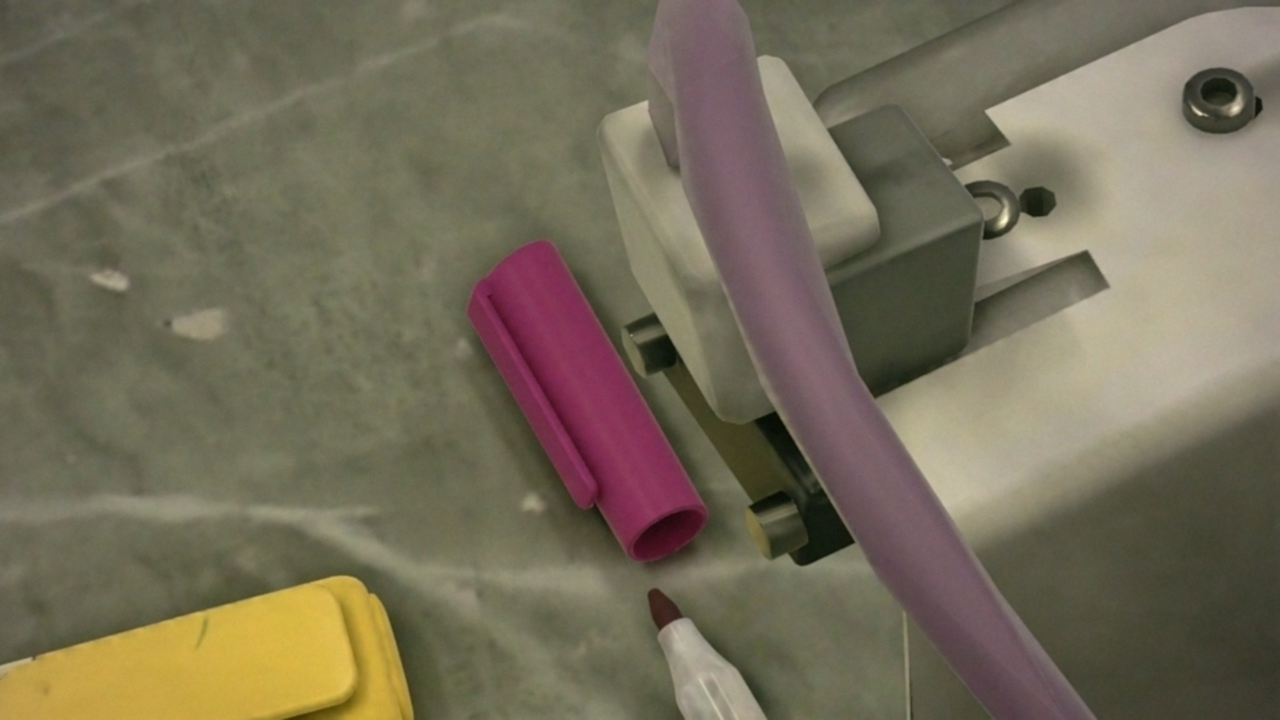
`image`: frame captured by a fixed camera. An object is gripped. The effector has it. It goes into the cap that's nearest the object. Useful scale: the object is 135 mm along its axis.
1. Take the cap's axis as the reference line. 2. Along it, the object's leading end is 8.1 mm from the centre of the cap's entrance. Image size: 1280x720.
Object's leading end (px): (651, 589)
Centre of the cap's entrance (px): (668, 534)
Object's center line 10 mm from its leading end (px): (691, 659)
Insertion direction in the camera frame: [-0.46, -0.76, 0.45]
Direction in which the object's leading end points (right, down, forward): [-0.46, -0.77, 0.44]
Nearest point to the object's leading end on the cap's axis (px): (700, 588)
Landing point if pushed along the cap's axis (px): (619, 534)

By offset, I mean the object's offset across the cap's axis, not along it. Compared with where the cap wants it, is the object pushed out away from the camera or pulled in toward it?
Pulled in
